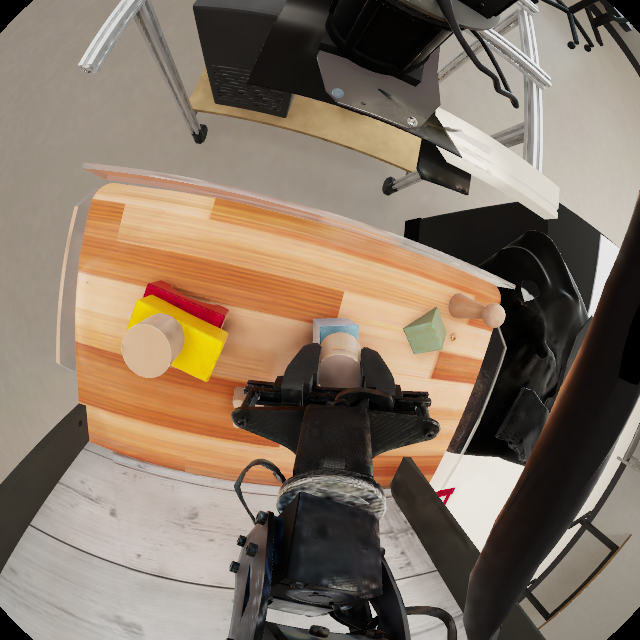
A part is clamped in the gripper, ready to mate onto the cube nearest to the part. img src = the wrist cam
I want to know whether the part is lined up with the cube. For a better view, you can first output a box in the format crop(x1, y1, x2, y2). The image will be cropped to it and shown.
crop(290, 290, 390, 390)
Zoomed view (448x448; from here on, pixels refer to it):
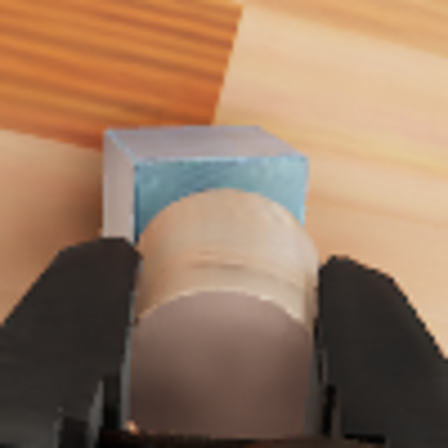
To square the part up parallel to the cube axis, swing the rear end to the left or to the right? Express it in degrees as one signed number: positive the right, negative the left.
16
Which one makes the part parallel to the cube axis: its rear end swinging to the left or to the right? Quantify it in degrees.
Right, 16 deg
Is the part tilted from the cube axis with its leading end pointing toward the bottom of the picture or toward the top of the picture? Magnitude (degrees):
Up, 11 deg
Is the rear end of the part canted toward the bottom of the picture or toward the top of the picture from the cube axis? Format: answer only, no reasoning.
Down
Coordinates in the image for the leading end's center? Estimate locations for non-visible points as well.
[225, 272]
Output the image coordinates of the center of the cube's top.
[220, 249]
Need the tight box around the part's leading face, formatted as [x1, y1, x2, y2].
[132, 187, 319, 351]
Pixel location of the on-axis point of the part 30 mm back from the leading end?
[220, 379]
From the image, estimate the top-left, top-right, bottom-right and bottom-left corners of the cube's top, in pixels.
[133, 159], [310, 155], [300, 332], [129, 342]
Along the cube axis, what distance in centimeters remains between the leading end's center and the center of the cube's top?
1.03 cm
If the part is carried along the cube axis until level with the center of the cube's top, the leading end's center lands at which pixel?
[208, 253]
